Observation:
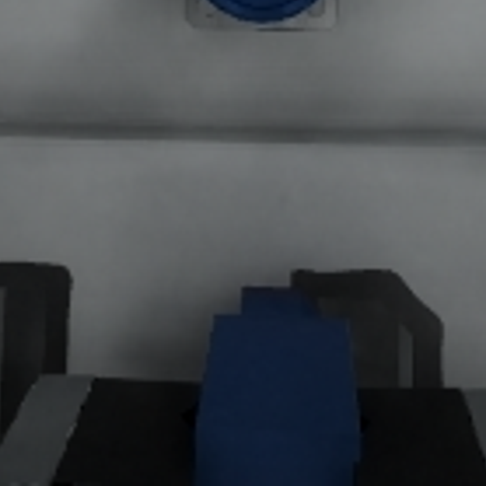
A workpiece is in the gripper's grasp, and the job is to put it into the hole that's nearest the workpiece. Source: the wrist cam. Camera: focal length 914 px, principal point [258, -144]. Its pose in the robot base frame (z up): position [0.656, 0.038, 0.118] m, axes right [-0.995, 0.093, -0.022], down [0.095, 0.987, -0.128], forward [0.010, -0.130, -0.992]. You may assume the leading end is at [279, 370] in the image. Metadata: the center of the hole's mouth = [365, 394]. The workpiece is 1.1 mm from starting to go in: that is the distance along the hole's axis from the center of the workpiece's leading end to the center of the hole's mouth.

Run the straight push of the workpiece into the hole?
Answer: Not yet. Swing the workpiece's tail end 7° toward the camera, pivoting on its leading end. Move the workpiece 8.4 mm right and 3.6 mm away from the camera. Then slide it straight in.
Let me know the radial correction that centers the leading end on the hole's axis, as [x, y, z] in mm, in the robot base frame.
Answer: [-8.4, 3.5, 0.0]
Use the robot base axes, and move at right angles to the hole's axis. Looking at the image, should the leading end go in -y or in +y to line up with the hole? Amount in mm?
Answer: +y, 3.5 mm
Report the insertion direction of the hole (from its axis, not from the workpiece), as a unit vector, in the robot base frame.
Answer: [0.00, 0.00, -1.00]
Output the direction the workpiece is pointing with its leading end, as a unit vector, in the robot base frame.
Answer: [-0.03, -0.12, -0.99]
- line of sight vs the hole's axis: 23°
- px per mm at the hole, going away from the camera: 10.5
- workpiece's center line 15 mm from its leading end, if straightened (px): [280, 445]
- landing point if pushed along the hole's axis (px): [279, 365]
